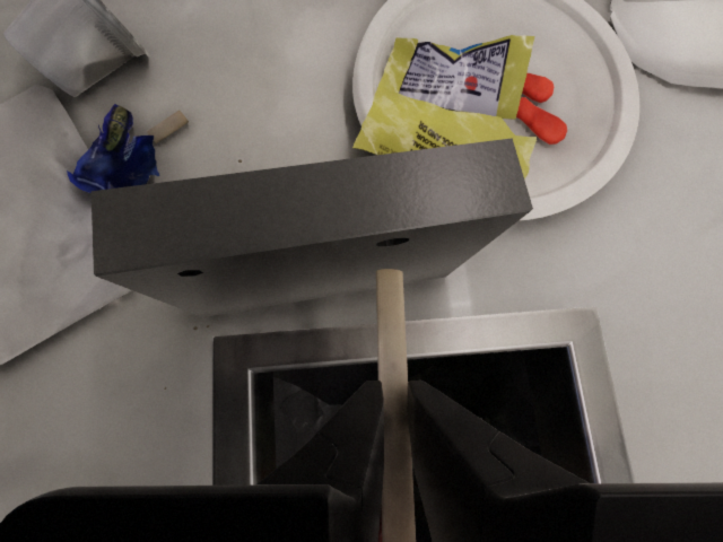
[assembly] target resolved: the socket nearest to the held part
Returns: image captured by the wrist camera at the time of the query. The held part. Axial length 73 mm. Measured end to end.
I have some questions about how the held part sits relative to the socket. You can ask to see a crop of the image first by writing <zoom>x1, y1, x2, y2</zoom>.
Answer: <zoom>300, 220, 480, 400</zoom>
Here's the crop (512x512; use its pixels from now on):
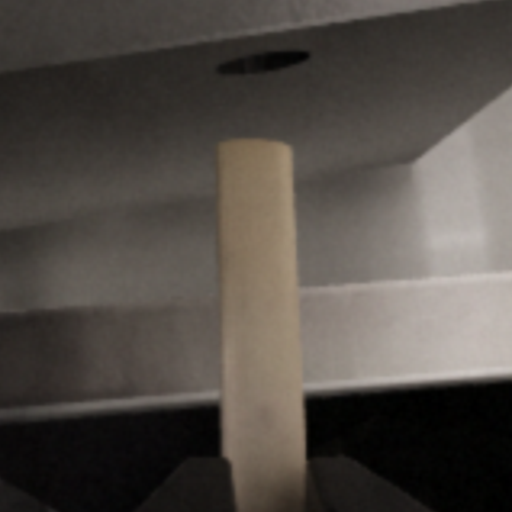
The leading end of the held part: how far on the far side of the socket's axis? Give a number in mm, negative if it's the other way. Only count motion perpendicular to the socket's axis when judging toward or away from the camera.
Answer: 3.8
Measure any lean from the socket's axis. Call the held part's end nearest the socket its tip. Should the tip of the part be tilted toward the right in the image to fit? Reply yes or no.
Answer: no
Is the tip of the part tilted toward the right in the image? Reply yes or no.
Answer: yes
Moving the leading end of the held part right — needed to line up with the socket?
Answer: yes
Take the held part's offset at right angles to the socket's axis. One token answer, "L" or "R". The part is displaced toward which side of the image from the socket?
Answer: L
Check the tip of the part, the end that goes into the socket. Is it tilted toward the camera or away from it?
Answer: Away from it
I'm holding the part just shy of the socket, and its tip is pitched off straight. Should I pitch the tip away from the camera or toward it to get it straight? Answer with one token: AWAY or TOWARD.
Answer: TOWARD
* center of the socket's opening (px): (262, 63)
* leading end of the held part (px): (252, 147)
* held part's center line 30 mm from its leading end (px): (263, 432)
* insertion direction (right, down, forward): [-0.18, -0.96, 0.22]
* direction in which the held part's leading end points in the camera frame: [-0.01, -0.93, 0.36]
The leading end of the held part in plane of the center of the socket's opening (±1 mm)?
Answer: no
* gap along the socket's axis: 8.0 mm
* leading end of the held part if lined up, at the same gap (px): (277, 135)
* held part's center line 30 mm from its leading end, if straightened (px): (310, 429)
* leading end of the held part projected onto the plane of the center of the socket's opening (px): (238, 77)
